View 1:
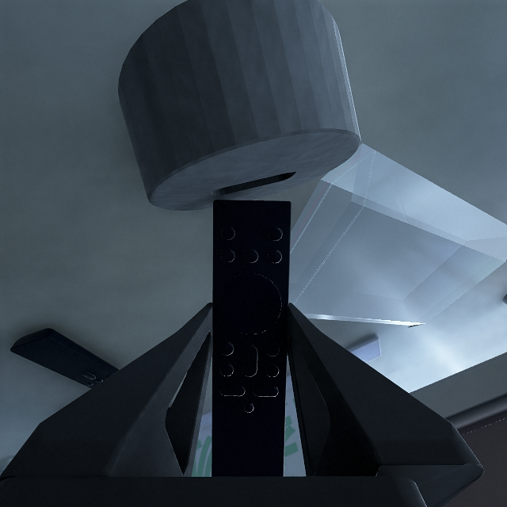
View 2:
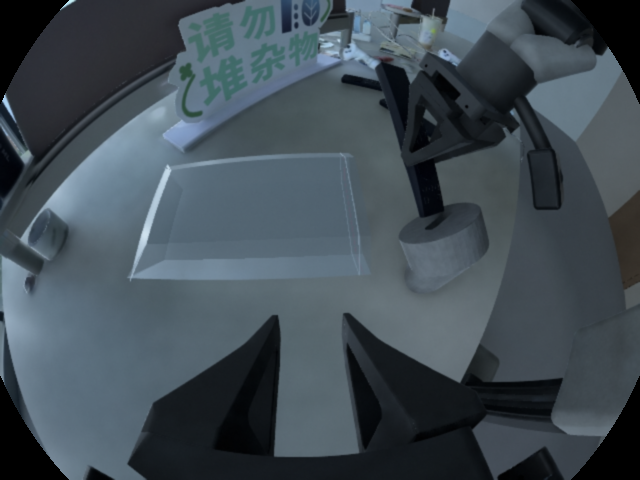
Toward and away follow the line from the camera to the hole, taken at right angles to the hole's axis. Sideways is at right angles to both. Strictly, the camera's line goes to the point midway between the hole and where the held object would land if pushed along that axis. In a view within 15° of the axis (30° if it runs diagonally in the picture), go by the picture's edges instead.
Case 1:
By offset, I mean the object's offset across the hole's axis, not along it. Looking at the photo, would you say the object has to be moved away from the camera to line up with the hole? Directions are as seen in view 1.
No

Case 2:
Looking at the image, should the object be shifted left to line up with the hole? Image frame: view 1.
No

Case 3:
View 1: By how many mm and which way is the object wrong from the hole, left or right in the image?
2.5 mm left

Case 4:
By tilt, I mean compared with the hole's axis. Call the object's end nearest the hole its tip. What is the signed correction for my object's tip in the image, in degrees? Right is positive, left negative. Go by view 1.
-15.2°

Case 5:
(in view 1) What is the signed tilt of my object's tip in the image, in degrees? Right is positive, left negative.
15.2°
